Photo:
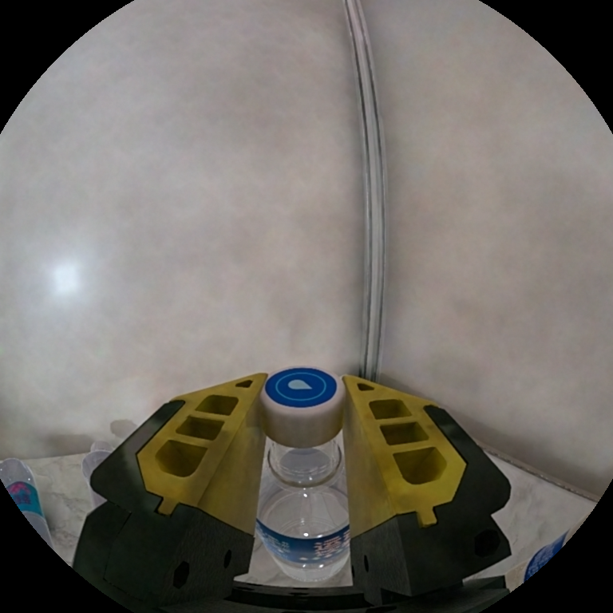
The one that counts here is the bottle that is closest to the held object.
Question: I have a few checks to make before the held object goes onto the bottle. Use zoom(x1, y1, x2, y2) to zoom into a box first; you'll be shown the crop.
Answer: zoom(220, 360, 350, 490)
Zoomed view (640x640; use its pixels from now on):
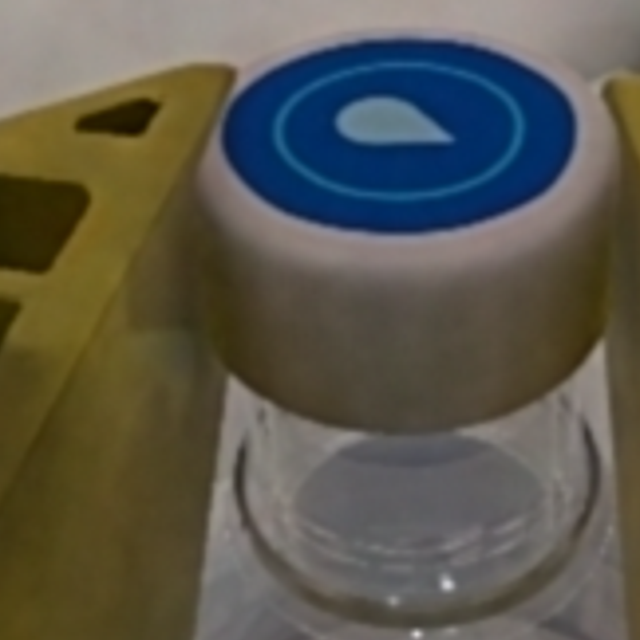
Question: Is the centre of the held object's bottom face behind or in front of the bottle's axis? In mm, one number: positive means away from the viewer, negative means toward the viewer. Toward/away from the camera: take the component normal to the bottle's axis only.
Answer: 1.8
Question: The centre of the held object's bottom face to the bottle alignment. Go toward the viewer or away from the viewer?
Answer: Toward
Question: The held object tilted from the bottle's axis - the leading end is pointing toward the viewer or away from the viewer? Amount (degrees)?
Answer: 1° toward
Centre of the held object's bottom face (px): (404, 287)
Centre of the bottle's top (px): (409, 356)
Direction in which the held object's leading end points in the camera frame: [0.02, 0.96, 0.27]
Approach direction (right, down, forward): [0.03, 0.96, 0.28]
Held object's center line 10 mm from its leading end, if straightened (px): (398, 186)
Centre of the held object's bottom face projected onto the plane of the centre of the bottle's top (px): (407, 340)
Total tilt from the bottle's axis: 1°
